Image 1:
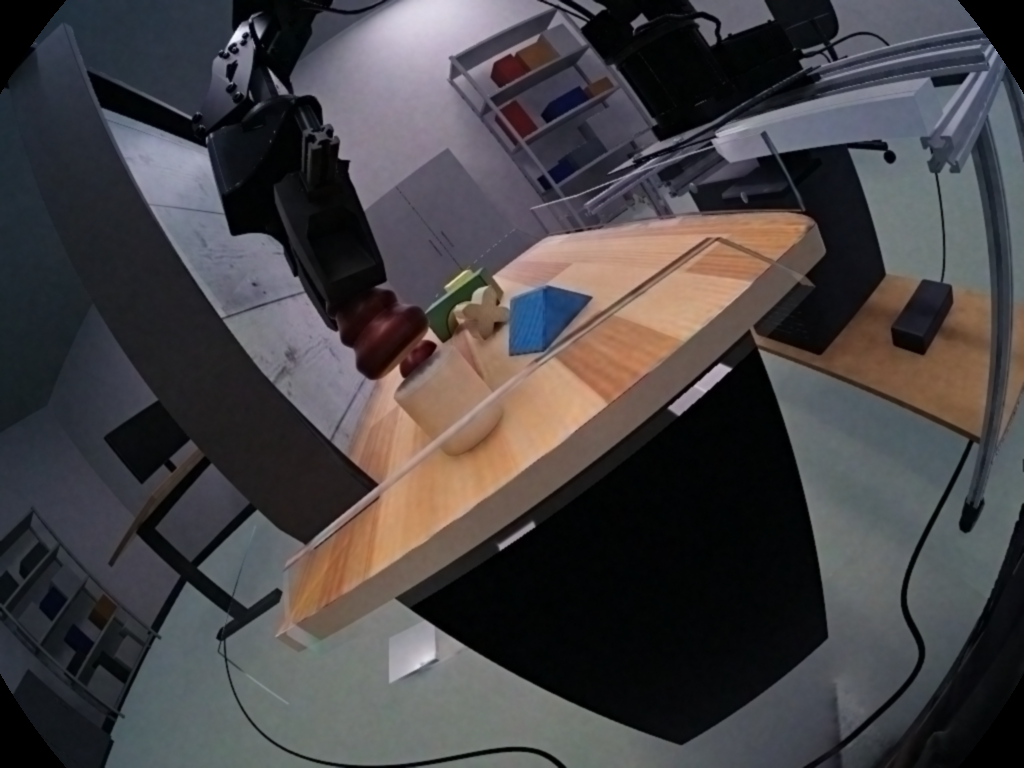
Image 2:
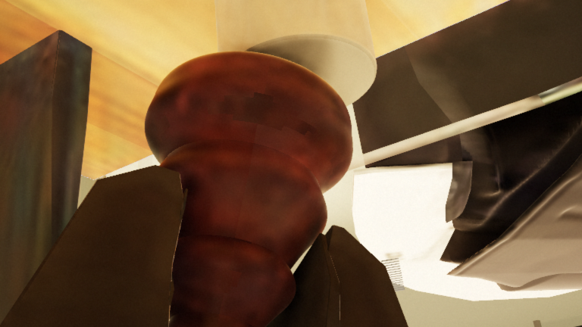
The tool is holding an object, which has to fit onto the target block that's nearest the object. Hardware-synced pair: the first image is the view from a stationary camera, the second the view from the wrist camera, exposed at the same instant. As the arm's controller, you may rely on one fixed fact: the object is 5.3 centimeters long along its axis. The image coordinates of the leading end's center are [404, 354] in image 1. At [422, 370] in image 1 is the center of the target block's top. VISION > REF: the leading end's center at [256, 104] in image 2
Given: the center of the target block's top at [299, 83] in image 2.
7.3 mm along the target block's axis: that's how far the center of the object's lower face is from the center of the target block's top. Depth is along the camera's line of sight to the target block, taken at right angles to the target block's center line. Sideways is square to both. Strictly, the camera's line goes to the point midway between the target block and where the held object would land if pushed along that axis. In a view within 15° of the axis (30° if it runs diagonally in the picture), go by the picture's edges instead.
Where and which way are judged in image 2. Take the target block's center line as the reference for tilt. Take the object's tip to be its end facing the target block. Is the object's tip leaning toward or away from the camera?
It's leaning away from the camera.

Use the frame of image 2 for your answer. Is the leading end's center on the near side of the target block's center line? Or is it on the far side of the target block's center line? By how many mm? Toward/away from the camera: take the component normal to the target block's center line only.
6.7 mm to the near side

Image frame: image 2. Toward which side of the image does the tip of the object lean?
Right

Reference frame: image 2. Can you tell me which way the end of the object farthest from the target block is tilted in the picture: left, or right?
Left

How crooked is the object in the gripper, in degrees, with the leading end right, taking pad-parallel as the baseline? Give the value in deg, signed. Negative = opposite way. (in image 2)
0

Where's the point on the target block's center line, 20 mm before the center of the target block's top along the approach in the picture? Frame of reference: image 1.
[385, 327]

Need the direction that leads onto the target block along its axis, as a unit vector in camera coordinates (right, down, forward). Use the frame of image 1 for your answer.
[0.59, 0.73, 0.35]

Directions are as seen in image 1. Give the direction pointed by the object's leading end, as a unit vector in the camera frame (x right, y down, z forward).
[0.71, 0.70, 0.13]

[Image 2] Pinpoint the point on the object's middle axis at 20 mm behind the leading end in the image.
[236, 210]

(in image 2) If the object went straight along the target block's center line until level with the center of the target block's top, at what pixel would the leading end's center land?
[252, 67]

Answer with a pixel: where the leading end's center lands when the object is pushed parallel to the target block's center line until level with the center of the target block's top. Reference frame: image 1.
[416, 368]

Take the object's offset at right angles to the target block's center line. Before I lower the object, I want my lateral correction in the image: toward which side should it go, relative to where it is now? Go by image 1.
The right.

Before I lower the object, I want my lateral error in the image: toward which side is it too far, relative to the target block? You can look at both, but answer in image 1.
The left.
